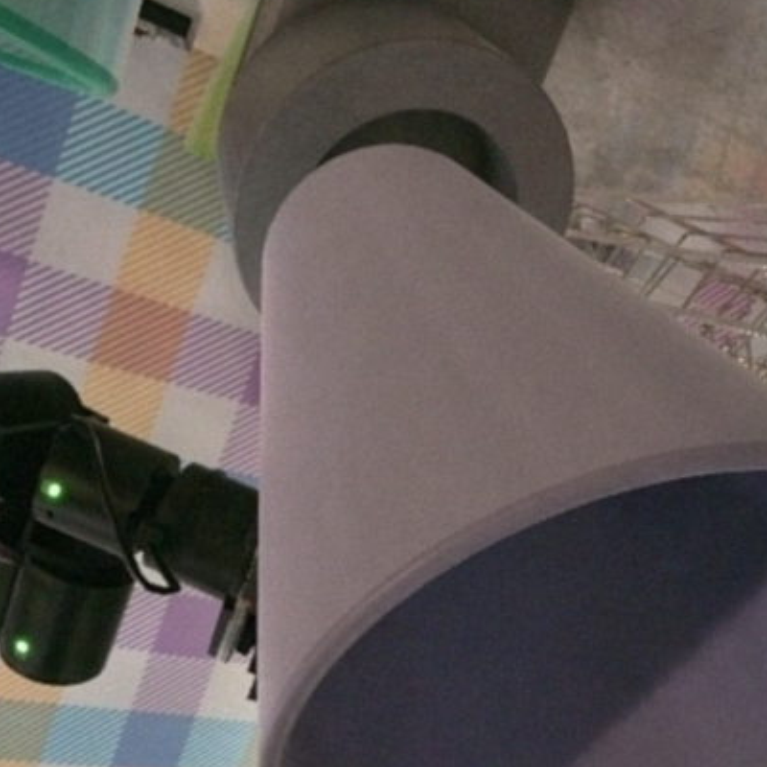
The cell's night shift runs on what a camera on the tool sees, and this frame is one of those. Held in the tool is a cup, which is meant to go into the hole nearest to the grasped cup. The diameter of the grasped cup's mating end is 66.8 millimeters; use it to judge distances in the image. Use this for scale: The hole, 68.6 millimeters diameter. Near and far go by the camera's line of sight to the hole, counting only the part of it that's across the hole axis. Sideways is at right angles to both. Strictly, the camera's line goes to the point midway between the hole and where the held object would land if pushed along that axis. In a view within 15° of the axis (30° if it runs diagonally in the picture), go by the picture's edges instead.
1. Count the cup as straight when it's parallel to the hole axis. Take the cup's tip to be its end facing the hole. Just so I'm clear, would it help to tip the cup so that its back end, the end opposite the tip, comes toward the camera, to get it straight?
No

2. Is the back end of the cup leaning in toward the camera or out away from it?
toward

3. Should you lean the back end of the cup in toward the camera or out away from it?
away

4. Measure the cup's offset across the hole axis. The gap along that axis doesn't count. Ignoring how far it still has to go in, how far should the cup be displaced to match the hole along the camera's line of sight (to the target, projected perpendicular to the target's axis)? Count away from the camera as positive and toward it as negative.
+15 mm

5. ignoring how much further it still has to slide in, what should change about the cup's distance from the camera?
make it farther

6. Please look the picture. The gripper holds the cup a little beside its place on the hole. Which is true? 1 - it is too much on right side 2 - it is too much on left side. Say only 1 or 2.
2

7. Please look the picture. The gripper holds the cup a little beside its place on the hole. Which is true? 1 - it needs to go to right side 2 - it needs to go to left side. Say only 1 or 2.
1
